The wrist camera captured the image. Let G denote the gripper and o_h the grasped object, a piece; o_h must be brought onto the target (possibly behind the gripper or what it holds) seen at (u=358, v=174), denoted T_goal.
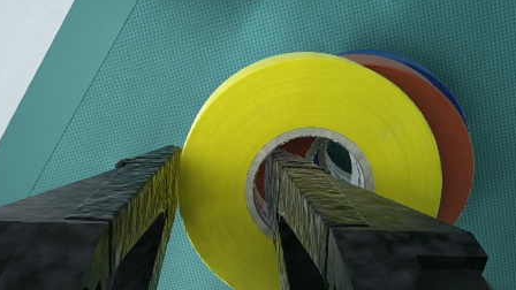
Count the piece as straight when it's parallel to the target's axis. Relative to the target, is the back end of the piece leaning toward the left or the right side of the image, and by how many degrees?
Toward the right side, 6 degrees
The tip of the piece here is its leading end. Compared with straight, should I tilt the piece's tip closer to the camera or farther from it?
Closer to the camera.
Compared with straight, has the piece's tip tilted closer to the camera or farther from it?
Farther from the camera.
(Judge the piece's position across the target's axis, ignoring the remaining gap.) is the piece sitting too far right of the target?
no
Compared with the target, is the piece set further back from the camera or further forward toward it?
Further forward
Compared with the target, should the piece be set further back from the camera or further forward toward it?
Further back
